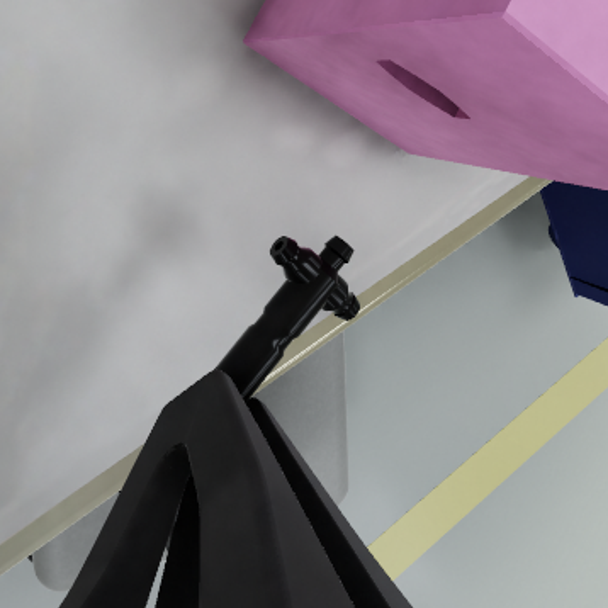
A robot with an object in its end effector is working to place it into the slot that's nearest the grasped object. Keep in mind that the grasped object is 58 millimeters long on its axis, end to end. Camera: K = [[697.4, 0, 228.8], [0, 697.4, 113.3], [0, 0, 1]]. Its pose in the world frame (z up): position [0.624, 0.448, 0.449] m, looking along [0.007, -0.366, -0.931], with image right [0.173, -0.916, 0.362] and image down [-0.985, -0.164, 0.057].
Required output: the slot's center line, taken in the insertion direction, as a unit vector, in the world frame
[0.94, -0.35, 0.00]
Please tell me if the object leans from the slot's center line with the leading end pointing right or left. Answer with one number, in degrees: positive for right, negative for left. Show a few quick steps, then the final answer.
Leading end at (344, 242)
30 mm back along its center line: (243, 368)
If it were straight, that would be at (270, 387)
The difference has a component of 32.0 px left
At about 5.54 px/mm, that's 32.0 / 5.54 = 5.8 mm
Its tail end leans asin(5.8 / 30) = 11° that way, so its leading end points right
So: 11
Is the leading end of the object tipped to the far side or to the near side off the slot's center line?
Far side
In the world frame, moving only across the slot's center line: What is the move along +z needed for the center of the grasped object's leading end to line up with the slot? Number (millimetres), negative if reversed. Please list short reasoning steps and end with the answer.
Move right ≈ 0.0 mm, along [-0.29, -0.78, 0.55]
Move to the far side ≈ -3.7 mm, along [-0.19, -0.51, -0.84]
z: 0.0 × 0.55 + -3.7 × -0.84 = 3.1 mm
So: 3.1
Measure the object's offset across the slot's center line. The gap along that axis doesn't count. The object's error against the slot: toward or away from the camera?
Away
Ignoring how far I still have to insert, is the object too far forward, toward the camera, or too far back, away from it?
It's too far back.
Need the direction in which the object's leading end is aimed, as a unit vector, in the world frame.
[0.85, -0.52, 0.06]
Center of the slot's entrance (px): (423, 90)
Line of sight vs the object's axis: 84 deg
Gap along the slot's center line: 32.7 mm
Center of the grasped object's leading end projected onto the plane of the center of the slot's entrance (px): (420, 94)
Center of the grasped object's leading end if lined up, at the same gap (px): (345, 242)
